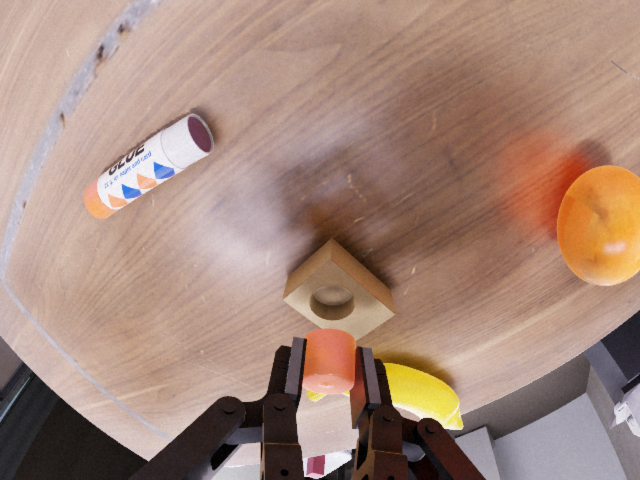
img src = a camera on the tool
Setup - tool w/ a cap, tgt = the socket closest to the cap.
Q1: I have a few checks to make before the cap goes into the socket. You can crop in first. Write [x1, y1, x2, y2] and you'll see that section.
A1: [230, 220, 410, 400]
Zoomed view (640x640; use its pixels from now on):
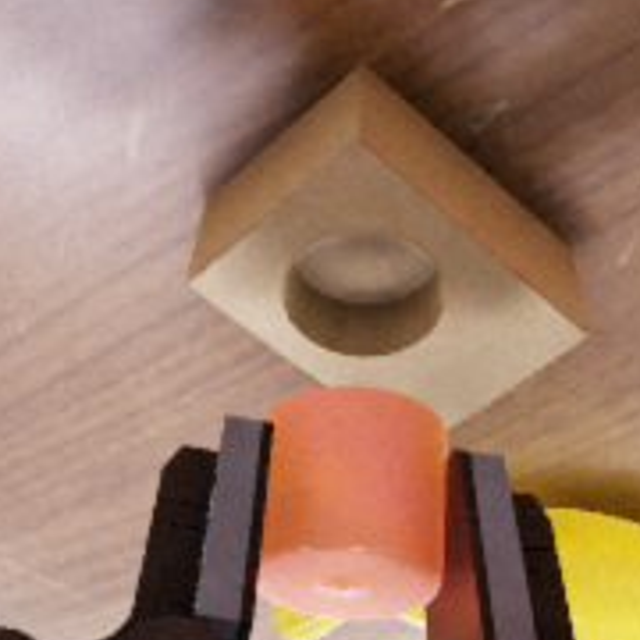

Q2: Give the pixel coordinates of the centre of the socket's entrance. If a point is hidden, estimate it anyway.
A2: [363, 297]

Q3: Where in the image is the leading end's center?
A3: [354, 434]

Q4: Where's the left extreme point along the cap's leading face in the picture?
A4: [263, 428]

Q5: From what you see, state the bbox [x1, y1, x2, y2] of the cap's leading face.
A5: [263, 384, 446, 478]

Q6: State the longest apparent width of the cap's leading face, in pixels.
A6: 184 px

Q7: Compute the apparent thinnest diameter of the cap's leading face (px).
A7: 93 px

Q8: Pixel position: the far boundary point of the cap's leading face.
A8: [353, 478]

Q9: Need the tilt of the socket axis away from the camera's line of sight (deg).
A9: 40°

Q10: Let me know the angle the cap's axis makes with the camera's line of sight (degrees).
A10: 59°

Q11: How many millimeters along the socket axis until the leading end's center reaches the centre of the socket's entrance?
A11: 32.3 mm

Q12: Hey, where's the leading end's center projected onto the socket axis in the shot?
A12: [357, 435]

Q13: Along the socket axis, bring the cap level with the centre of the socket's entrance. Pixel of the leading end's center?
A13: [361, 297]

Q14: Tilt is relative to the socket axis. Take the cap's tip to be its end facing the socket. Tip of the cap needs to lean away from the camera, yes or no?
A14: Yes

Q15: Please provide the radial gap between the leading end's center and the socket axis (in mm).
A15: 0.5 mm
